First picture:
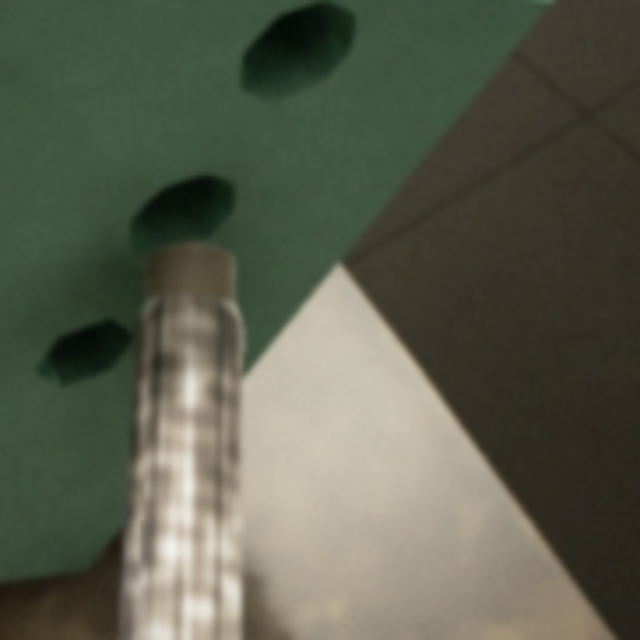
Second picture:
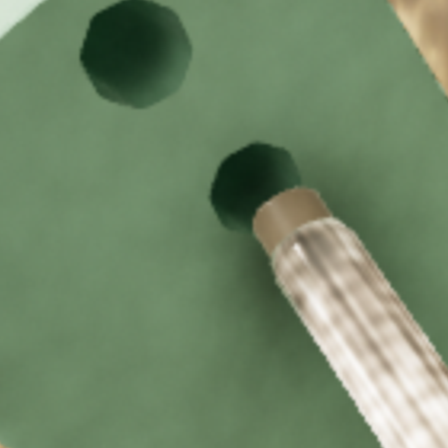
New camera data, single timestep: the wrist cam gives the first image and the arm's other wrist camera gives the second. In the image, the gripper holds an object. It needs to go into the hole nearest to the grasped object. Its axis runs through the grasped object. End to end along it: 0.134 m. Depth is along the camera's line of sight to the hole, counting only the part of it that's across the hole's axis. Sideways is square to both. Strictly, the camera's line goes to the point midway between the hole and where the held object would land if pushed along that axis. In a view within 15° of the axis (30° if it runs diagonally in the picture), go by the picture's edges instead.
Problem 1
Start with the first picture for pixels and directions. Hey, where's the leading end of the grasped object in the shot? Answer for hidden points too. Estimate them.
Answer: (190, 251)
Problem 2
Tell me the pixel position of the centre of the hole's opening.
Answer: (182, 216)
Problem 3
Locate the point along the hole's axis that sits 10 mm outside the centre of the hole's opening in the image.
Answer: (227, 295)
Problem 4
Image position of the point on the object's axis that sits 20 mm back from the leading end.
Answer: (185, 455)
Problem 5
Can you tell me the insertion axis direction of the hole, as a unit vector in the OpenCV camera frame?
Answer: [-0.38, -0.74, 0.55]
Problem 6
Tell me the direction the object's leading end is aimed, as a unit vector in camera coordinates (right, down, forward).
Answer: [0.05, -0.93, 0.36]
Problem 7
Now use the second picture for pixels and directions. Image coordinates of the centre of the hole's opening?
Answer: (256, 189)
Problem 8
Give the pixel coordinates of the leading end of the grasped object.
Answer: (281, 205)
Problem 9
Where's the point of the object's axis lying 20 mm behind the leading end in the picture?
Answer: (371, 340)
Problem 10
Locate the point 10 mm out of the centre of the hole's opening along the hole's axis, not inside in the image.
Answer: (300, 222)
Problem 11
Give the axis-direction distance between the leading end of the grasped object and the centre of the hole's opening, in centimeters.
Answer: 0.29
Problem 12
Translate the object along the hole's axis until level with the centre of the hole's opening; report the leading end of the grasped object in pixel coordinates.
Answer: (268, 196)
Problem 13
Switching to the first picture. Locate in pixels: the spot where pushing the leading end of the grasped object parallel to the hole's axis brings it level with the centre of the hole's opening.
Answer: (178, 228)
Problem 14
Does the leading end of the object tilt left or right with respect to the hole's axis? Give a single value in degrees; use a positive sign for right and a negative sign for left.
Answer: 28
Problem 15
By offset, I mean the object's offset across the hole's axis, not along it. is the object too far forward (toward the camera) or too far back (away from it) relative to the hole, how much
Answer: too far back, 1.5 mm
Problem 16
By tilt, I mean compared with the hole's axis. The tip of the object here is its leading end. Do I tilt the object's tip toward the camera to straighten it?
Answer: No.
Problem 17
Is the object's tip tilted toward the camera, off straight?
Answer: Yes.
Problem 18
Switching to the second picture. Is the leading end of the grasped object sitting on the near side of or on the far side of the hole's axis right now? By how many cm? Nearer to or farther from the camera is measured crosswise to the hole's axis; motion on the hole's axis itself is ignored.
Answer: 0.18 cm to the far side
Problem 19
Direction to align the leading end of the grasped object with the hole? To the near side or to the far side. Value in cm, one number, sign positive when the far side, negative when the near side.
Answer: -0.18
